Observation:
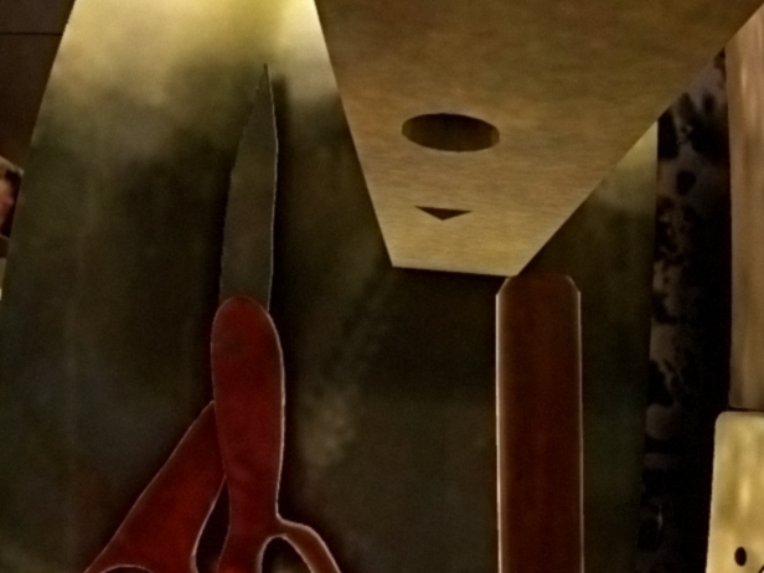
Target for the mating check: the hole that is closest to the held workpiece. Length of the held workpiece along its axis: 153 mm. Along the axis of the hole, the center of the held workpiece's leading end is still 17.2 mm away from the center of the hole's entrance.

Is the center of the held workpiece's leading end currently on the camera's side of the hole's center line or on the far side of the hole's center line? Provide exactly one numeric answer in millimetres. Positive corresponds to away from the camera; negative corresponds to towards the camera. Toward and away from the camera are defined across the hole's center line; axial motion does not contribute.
-4

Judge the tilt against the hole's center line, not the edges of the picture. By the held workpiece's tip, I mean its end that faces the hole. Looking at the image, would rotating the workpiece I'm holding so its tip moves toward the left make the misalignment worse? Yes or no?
Yes

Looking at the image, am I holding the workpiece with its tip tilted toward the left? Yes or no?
Yes

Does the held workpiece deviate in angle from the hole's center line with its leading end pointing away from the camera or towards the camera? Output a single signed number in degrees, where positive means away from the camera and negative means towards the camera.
2
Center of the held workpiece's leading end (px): [538, 278]
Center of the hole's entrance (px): [450, 133]
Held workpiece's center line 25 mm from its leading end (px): [540, 514]
